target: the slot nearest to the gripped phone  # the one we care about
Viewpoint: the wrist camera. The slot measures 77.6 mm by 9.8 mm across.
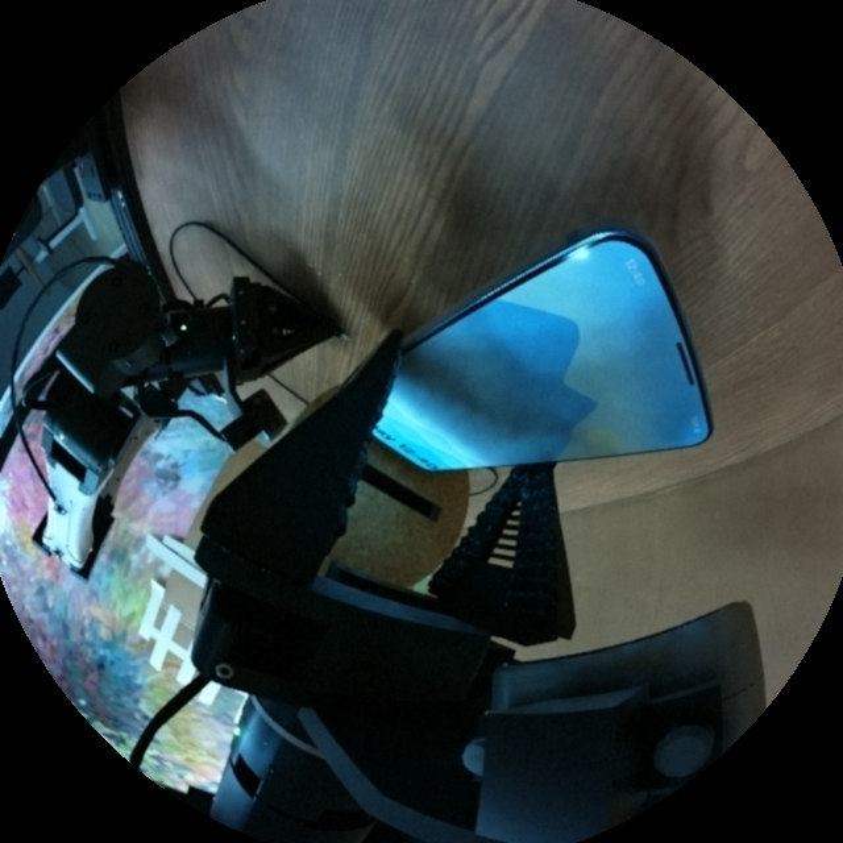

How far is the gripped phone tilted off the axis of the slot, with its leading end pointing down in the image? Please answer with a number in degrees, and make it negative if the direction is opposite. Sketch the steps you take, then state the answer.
Leading end at (382, 434)
50 mm back along its center line: (431, 420)
If it were straight, that would be at (434, 418)
The difference has a component of 2.2 px down in the image
At about 2.19 px/mm, that's 2.2 / 2.19 = 1.0 mm
Its rear end leans asin(1.0 / 50) = 1° that way, so its leading end points up in the image
Answer: -1
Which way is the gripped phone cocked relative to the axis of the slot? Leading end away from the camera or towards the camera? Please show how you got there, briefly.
If it were straight, the gripped phone would be seen about 29° from end-on
It's seen about 28° from end-on
Its rear end leans 29 - 28 = 1° towards the camera, so its leading end points away from the camera
Answer: away
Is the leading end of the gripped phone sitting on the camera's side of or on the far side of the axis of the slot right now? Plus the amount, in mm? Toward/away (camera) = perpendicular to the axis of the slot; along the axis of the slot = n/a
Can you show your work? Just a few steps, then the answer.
Leading end at (382, 434), slot at (389, 486)
Gap along the axis ≈ 17.8 mm
Pushed straight in, it lands at (369, 438)
Its miss has a component of 12.9 px towards the camera
Scale that way ≈ 1.38 px/mm
Offset = 12.9 / 1.38 = 9.3 mm
Answer: camera's side, 9.3 mm
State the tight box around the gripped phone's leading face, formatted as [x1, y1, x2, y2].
[332, 396, 426, 468]
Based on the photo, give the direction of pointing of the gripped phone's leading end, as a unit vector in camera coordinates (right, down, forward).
[-0.56, 0.16, 0.82]
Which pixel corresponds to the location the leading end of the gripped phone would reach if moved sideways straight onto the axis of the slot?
(403, 486)
